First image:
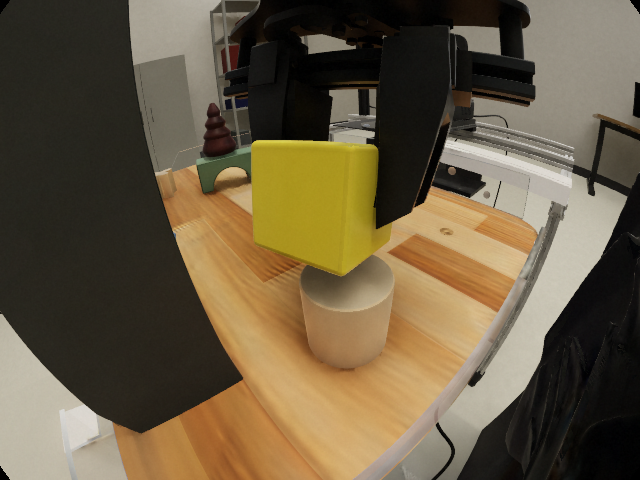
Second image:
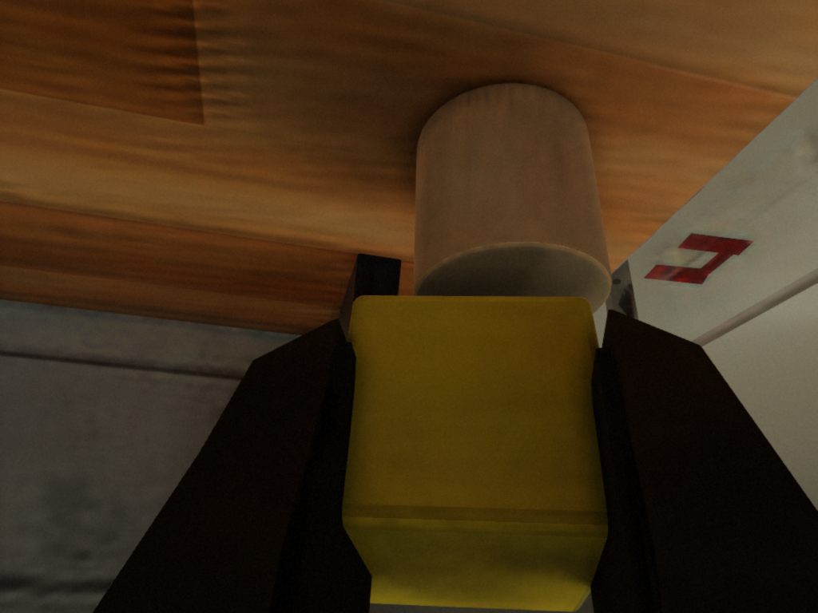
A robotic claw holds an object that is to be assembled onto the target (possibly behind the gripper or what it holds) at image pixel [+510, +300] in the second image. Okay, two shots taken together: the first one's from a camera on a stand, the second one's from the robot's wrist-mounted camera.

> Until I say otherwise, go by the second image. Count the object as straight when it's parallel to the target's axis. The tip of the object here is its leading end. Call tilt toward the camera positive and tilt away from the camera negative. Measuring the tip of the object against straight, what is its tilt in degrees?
-12°
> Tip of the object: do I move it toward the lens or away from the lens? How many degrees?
Toward the lens, 12°
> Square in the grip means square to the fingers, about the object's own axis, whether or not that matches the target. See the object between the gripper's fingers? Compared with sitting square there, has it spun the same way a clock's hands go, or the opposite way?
It has spun the same way as a clock's hands, by 5°.
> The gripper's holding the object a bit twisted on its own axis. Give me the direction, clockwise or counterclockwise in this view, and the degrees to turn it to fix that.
Counterclockwise, 5°
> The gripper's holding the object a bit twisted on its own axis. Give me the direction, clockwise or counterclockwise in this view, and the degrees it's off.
Clockwise, 5°
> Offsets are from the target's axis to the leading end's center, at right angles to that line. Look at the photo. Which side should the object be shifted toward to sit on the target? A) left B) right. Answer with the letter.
B
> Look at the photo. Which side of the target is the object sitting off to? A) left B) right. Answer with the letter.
A
